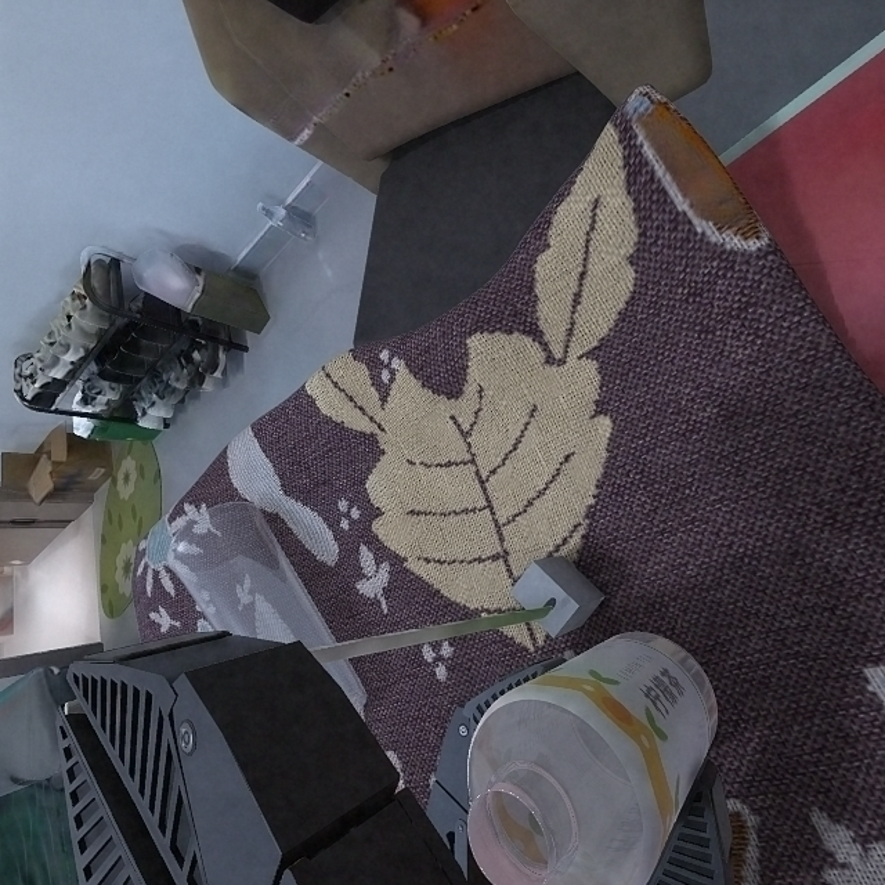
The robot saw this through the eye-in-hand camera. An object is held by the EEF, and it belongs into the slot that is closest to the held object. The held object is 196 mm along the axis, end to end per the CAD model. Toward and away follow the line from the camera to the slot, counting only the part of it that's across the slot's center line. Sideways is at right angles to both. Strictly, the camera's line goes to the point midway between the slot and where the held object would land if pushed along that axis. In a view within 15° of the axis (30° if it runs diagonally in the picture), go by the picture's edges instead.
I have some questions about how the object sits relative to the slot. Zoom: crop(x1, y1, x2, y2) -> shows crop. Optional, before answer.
crop(480, 550, 620, 690)
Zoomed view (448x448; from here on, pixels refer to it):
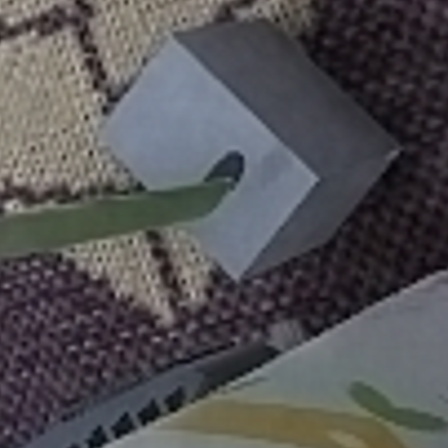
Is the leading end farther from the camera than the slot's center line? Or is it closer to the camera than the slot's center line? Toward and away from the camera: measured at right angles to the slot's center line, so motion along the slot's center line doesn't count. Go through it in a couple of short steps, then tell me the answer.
Leading end at (217, 198), slot at (221, 179)
Gap along the axis ≈ 9.3 mm
Pushed straight in, it lands at (242, 189)
Its miss has a component of 15.3 px closer to the camera
Scale that way ≈ 5.64 px/mm
Offset = 15.3 / 5.64 = 2.7 mm
So: closer
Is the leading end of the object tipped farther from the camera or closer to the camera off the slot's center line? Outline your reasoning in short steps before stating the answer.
Leading end at (217, 198)
30 mm back along its center line: (102, 221)
If it were straight, that would be at (125, 231)
The difference has a component of 18.6 px farther from the camera
At about 6.14 px/mm, that's 18.6 / 6.14 = 3.0 mm
Its tail end leans asin(3.0 / 30) = 6° that way, so its leading end points closer to the camera
So: closer
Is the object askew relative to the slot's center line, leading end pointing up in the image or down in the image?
down
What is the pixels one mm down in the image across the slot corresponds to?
6.7
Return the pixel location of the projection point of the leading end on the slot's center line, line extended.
(196, 188)
